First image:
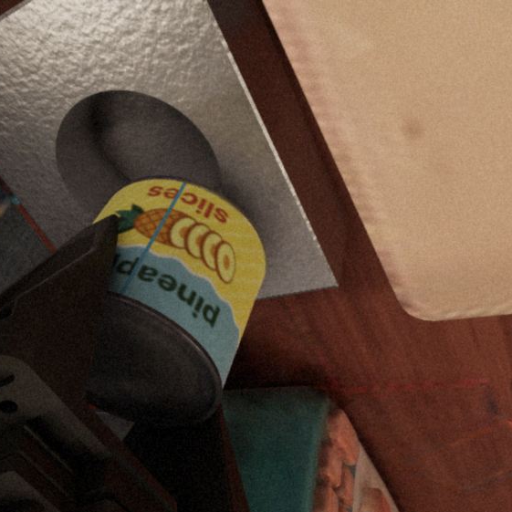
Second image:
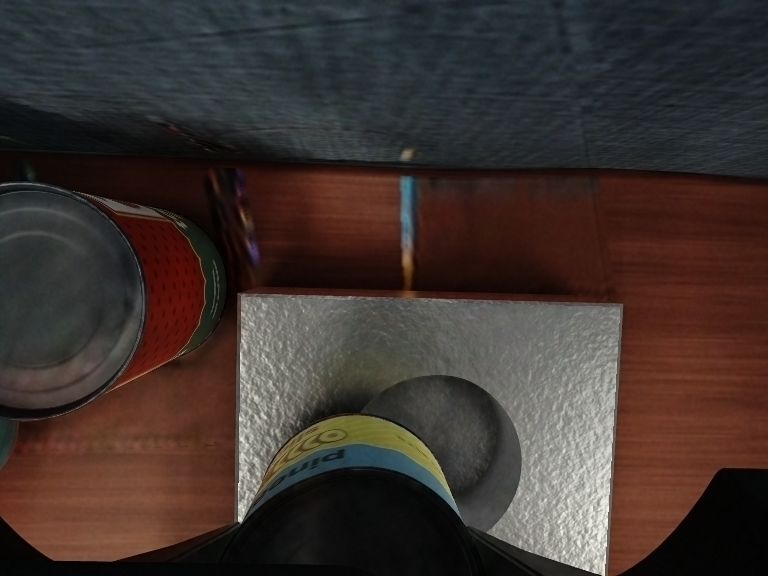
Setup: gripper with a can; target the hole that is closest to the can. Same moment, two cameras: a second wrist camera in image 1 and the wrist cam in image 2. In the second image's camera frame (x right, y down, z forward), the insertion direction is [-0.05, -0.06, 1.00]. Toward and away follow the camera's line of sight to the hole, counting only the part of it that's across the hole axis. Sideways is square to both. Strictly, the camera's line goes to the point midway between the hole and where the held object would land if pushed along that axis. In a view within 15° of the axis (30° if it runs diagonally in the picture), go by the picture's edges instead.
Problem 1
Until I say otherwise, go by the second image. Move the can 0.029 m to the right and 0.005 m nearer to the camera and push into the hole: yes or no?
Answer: No. Swing the can's back end 3° further from the camera, pivoting on its leading end. Then make that move, and guide it straight in.
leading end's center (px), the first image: (182, 247)
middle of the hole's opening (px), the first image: (135, 174)
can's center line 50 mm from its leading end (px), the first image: (128, 352)
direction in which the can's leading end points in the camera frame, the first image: [0.34, -0.67, 0.66]
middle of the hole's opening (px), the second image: (432, 463)
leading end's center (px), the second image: (355, 508)
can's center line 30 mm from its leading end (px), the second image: (352, 555)
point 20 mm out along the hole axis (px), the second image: (441, 488)
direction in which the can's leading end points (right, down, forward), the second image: [-0.03, -0.01, 1.00]
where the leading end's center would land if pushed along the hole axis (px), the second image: (355, 490)
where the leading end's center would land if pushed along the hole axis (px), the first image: (192, 225)
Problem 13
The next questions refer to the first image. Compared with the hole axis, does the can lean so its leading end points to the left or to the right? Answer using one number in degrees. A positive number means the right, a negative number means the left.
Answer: 1
